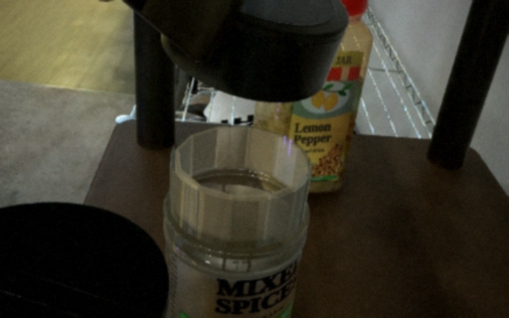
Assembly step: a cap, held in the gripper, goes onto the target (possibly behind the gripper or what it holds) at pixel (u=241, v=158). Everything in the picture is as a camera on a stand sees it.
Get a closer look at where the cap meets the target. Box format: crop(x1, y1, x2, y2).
crop(110, 0, 420, 310)
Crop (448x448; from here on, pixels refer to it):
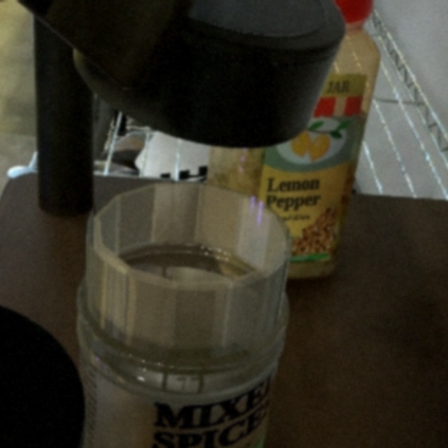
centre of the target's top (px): [190, 229]
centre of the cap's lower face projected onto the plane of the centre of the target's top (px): [182, 228]
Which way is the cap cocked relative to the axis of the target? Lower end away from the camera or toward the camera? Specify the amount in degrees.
away, 6°
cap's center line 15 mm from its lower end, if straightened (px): [201, 11]
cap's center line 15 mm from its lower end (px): [214, 16]
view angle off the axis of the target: 58°
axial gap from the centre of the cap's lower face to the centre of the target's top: 39.4 mm
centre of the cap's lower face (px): [195, 77]
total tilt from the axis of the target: 12°
